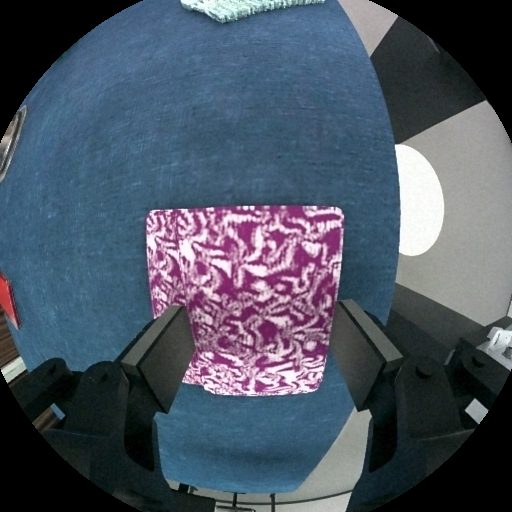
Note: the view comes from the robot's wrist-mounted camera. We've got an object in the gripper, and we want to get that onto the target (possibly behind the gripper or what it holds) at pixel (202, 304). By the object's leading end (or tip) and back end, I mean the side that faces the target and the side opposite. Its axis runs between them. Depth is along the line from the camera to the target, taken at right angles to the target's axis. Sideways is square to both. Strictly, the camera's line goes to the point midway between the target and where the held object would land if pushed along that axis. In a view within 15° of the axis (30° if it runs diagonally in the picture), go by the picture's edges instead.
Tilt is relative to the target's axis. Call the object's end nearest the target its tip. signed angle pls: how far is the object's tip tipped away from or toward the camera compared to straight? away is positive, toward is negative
-5°
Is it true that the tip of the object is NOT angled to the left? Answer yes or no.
no
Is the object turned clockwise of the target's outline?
No.
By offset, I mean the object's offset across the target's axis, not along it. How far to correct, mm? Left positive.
27.1 mm
